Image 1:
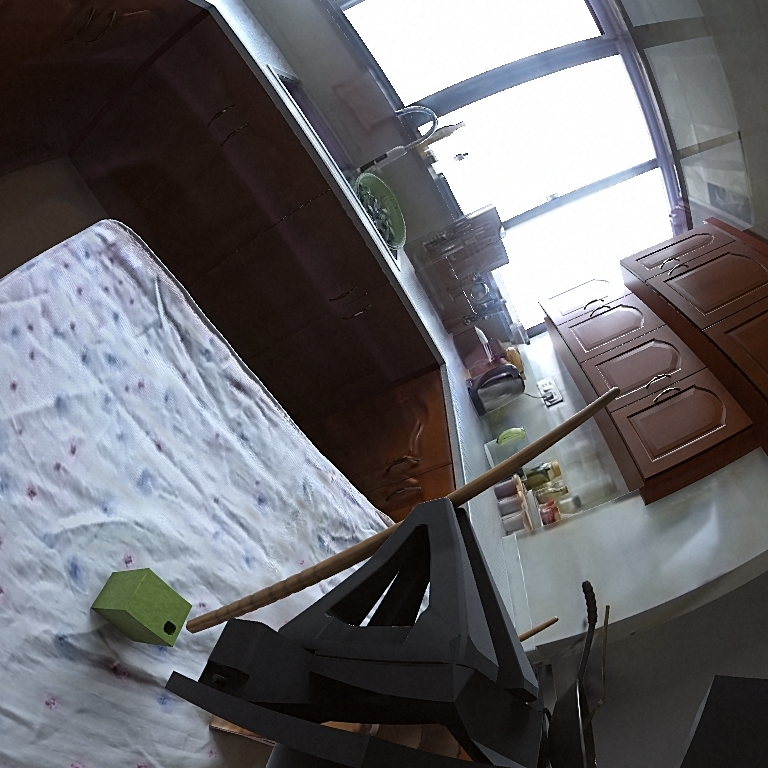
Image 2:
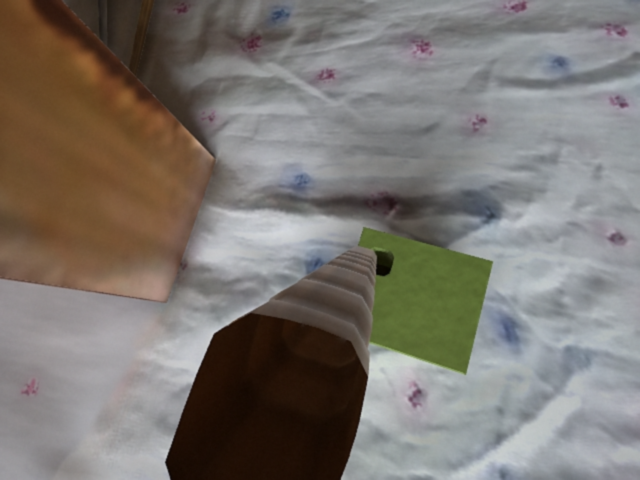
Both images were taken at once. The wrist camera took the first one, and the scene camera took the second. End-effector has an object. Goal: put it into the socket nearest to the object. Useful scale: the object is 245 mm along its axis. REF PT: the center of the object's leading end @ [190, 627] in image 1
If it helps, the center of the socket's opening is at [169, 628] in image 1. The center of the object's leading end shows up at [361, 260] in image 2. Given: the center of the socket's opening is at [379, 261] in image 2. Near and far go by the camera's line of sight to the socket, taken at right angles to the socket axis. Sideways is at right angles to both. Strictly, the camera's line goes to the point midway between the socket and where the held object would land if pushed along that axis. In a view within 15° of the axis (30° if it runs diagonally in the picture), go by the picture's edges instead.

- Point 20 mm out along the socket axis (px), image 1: [188, 629]
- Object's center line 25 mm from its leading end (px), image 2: [355, 270]
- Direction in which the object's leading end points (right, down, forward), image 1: [-0.83, 0.55, 0.13]
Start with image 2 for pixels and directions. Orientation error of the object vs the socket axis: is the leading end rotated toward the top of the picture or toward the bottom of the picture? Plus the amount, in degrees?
14.5° up
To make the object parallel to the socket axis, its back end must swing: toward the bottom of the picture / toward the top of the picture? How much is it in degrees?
14.5° up
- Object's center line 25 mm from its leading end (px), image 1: [217, 616]
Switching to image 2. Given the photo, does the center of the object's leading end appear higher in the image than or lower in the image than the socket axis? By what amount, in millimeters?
2.4 mm lower
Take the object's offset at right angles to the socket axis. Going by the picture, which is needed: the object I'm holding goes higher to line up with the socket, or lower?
higher
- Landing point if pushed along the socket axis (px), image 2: [364, 270]
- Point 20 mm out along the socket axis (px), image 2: [377, 246]
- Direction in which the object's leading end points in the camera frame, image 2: [0.15, -0.02, 0.99]
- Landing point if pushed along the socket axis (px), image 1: [176, 626]
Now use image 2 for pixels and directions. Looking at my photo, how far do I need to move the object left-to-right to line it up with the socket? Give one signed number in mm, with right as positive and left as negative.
+4.3 mm
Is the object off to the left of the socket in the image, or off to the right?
It's off to the left.
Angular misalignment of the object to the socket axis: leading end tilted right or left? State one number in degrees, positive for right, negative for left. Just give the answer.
-0.5
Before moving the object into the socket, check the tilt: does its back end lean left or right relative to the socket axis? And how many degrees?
0.5° right
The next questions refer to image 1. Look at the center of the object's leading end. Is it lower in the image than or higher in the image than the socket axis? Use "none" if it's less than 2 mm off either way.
none
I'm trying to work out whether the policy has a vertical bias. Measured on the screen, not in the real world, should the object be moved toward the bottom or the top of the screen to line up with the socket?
Bottom
